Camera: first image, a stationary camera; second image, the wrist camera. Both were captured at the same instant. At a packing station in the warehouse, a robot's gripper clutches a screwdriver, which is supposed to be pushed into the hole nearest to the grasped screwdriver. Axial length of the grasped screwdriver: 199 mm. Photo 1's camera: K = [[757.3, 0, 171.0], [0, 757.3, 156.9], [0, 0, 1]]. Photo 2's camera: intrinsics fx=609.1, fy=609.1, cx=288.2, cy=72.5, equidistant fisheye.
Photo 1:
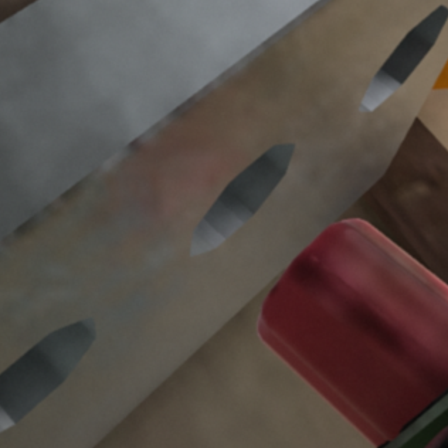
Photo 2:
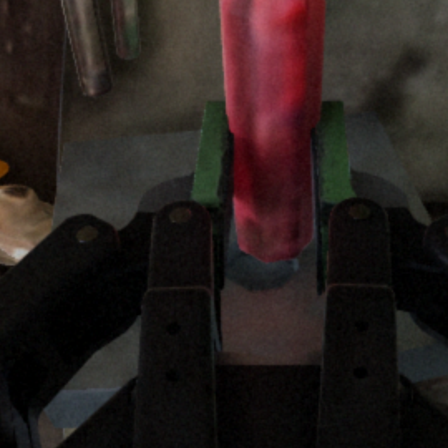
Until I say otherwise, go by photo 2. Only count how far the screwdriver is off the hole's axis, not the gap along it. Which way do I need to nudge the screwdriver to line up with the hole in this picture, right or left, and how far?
Left, 4.7 mm
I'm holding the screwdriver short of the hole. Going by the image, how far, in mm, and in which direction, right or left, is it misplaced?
4.7 mm, right
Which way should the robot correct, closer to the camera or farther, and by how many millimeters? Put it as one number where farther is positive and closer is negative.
+3.4 mm
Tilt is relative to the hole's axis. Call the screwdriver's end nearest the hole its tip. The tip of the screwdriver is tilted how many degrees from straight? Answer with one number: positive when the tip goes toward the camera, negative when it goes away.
-3°
